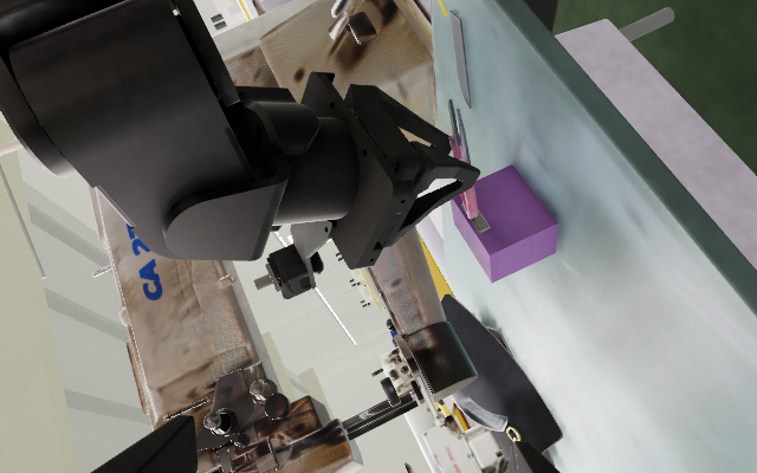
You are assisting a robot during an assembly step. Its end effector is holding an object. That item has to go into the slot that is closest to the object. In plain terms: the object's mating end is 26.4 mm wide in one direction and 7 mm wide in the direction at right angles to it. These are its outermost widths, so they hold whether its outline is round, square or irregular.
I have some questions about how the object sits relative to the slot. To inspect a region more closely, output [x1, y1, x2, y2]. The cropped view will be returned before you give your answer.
[380, 110, 540, 270]
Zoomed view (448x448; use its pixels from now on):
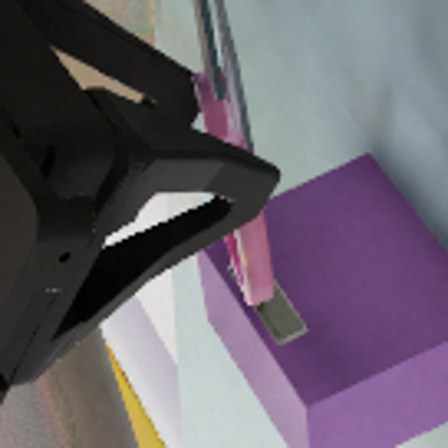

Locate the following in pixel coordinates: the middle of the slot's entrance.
(267, 297)

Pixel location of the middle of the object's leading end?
(252, 281)

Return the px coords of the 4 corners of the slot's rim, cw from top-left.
(229, 268), (256, 256), (305, 328), (277, 341)

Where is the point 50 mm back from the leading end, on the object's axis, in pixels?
(230, 157)

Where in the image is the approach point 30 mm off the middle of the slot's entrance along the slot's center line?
(259, 229)

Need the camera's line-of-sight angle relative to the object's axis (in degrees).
37 degrees

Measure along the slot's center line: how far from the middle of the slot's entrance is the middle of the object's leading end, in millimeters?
10 mm

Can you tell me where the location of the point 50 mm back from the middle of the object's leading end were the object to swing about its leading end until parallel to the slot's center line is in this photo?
(237, 157)

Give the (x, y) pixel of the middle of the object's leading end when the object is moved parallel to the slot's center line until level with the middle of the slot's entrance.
(255, 304)

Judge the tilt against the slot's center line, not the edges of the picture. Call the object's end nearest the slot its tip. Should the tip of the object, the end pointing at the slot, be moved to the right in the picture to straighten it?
No

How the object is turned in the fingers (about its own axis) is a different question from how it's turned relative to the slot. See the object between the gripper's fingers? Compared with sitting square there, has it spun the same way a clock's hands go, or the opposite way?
It has spun the same way as a clock's hands, by 15°.

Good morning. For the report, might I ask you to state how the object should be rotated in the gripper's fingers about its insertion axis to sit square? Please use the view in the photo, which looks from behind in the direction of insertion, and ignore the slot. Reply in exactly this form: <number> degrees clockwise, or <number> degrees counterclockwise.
15 degrees counterclockwise

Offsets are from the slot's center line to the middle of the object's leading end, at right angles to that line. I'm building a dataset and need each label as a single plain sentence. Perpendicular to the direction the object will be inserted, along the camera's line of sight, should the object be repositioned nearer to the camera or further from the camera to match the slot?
It should be repositioned further from the camera.

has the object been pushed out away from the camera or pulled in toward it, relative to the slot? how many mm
pulled in toward the camera, 2 mm

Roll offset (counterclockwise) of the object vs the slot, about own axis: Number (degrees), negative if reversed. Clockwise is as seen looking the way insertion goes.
-10

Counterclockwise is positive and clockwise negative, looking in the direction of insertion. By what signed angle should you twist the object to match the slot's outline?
+10°

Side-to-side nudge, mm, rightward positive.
3 mm

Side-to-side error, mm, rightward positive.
-3 mm
